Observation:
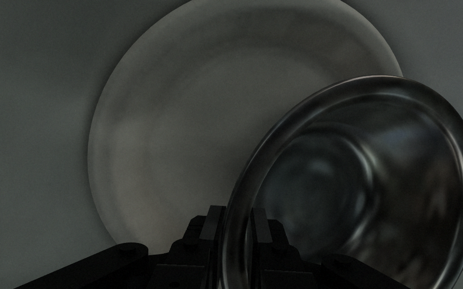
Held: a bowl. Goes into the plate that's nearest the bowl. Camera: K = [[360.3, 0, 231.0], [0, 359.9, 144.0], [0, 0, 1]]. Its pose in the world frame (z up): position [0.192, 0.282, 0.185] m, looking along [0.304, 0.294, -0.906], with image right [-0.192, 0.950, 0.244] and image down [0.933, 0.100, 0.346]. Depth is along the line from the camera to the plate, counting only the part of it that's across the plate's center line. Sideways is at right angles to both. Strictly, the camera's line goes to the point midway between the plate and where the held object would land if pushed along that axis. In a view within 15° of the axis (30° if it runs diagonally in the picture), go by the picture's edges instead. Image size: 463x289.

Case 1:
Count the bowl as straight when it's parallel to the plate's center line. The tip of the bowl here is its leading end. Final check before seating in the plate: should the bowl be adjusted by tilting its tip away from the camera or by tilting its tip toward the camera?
It should be adjusted by tilting its tip 3° toward the camera.
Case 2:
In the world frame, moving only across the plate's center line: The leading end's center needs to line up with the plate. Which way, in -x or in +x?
-x
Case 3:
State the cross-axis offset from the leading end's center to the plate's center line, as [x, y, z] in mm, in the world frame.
[-15.4, -27.6, 0.0]
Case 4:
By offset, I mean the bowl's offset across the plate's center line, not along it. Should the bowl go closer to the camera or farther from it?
Closer
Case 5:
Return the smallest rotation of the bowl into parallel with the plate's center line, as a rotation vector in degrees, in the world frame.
[4, 10, 0]
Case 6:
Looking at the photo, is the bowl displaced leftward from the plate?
No
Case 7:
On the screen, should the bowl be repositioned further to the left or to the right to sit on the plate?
It should be repositioned further to the left.
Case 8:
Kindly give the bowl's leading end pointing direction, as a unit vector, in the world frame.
[0.17, -0.07, -0.98]
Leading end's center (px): (310, 197)
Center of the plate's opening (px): (265, 162)
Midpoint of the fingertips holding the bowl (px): (235, 234)
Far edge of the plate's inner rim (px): (337, 242)
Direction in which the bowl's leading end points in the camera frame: [-0.34, -0.19, 0.92]
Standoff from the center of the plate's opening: 0.87 cm
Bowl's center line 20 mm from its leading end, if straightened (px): (327, 216)
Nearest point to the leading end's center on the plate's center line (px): (270, 168)
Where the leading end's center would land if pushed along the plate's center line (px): (303, 190)
